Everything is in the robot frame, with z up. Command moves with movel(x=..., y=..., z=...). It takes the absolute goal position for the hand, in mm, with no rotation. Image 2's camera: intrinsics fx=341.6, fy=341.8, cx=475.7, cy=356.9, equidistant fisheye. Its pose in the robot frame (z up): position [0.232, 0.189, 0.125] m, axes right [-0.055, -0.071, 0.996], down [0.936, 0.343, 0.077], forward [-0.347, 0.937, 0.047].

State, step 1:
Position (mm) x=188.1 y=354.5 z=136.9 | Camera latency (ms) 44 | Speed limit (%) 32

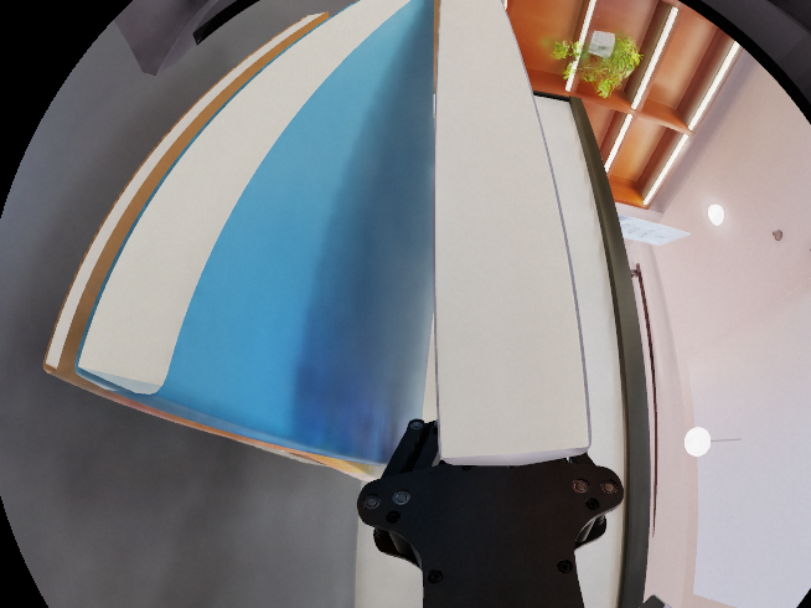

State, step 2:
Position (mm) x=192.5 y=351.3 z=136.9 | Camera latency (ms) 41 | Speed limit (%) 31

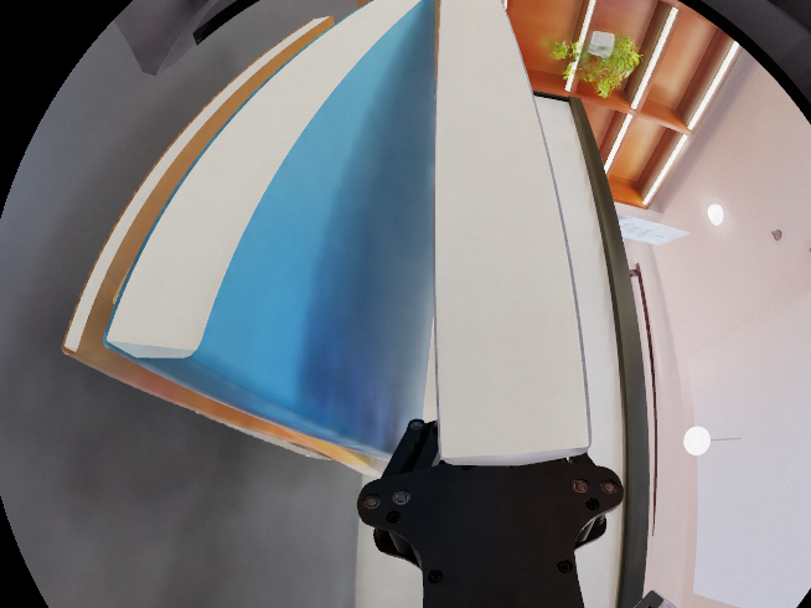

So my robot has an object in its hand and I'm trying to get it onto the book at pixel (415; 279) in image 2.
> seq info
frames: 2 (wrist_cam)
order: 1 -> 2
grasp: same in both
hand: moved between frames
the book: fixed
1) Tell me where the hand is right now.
x=192.5 y=351.3 z=136.9
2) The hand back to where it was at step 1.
movel(x=188.1, y=354.5, z=136.9)
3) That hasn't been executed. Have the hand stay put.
movel(x=192.5, y=351.3, z=136.9)
